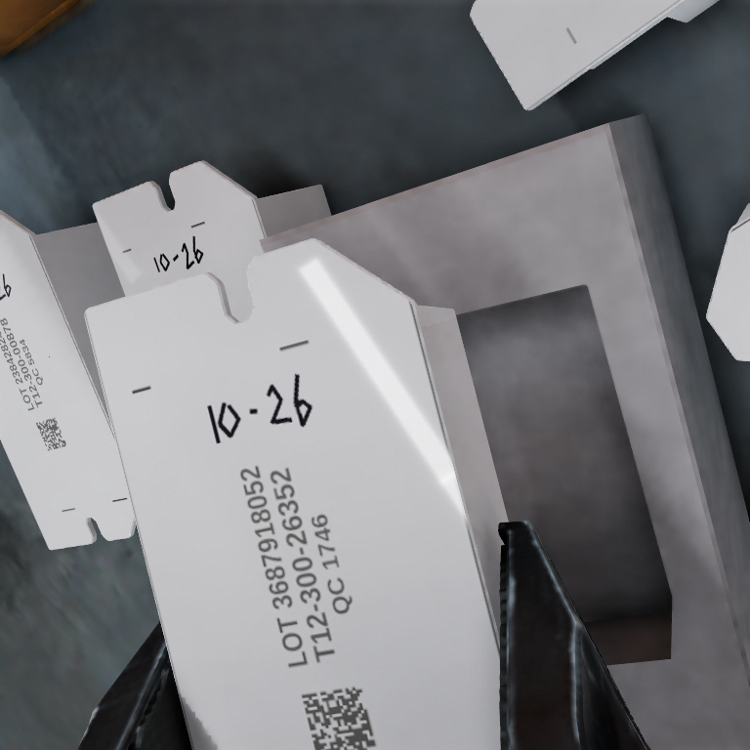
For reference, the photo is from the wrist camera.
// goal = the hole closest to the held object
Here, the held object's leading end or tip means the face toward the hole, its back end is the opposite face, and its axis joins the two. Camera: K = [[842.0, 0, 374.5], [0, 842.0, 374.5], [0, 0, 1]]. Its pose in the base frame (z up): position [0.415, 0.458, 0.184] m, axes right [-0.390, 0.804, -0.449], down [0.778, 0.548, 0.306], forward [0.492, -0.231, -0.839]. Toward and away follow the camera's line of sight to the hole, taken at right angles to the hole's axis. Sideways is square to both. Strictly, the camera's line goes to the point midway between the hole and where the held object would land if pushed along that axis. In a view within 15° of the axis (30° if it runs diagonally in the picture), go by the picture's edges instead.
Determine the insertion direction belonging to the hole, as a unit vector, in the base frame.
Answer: [0.00, 0.00, -1.00]
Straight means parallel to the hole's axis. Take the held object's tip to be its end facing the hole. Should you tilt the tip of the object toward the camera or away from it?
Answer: toward
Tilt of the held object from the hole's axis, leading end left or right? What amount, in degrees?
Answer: 0 degrees
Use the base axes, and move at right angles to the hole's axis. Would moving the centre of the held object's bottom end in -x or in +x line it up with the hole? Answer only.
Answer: -x
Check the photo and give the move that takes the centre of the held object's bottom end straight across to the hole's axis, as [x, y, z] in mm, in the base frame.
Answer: [-1.0, 11.0, 0.0]
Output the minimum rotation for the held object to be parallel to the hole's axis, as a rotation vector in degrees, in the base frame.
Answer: [2, 19, 0]
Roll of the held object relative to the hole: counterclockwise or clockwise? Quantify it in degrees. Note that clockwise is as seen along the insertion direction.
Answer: counterclockwise, 1 degree
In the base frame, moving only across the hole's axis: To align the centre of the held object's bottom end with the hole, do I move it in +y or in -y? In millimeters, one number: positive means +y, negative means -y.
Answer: 11.0
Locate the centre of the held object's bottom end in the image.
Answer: (376, 556)
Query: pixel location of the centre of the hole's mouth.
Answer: (513, 500)
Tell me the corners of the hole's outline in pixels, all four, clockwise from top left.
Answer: (347, 341), (586, 283), (692, 673), (456, 671)
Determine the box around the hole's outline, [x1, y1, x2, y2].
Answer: [347, 283, 692, 673]
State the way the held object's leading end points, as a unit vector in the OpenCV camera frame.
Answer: [0.27, -0.05, 0.96]
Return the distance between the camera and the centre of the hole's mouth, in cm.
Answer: 14.8 cm
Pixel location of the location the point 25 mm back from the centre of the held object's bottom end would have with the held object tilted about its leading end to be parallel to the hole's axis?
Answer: (282, 659)
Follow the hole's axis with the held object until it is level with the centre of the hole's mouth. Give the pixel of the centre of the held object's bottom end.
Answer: (458, 468)
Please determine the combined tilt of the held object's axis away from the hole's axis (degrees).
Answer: 19 degrees
